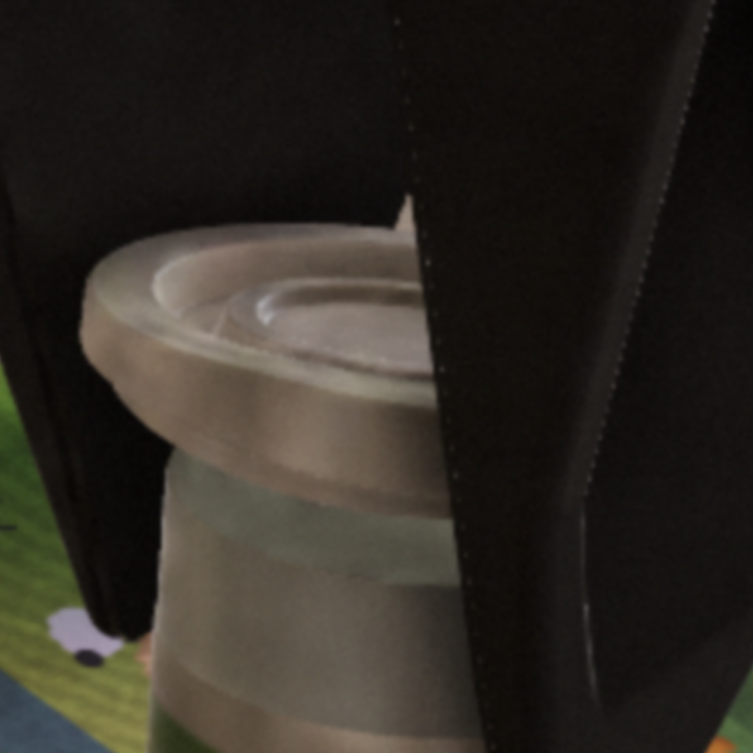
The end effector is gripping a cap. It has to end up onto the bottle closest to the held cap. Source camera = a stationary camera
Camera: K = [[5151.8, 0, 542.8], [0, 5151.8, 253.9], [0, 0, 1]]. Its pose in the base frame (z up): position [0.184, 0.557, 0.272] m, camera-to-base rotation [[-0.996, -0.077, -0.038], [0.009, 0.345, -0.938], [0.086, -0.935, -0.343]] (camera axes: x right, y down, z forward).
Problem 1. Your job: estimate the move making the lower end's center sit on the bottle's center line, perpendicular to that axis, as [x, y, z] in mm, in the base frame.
[-1.9, -1.1, 0.0]

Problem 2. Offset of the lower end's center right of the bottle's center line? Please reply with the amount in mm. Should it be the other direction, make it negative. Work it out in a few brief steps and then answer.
Lower end at [386, 419], bottle at [415, 482]
Gap along the axis ≈ 4.1 mm
Pushed straight on, it lands at [381, 487]
Its miss has a component of 33.6 px left
Scale that way ≈ 17.82 px/mm
Offset = 33.6 / 17.82 = 1.9 mm
=> -1.9

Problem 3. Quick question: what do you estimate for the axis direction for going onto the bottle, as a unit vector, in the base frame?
[0.00, 0.00, -1.00]

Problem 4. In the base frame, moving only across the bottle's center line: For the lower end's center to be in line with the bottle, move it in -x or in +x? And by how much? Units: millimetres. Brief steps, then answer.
Move right ≈ 1.9 mm, along [-1.00, 0.01, 0.00]
Move away from the camera ≈ 1.1 mm, along [-0.01, -1.00, 0.00]
x: 1.9 × -1.0 + 1.1 × -0.01 = -1.9 mm
=> -x, 1.9 mm

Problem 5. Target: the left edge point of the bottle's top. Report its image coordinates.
[165, 462]

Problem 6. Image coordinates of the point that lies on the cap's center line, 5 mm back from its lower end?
[398, 336]

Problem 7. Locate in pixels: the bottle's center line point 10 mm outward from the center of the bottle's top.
[429, 317]

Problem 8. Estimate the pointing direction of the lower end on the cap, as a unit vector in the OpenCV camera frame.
[-0.14, 0.93, 0.33]

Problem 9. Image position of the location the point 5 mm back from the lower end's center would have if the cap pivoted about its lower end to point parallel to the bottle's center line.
[393, 336]
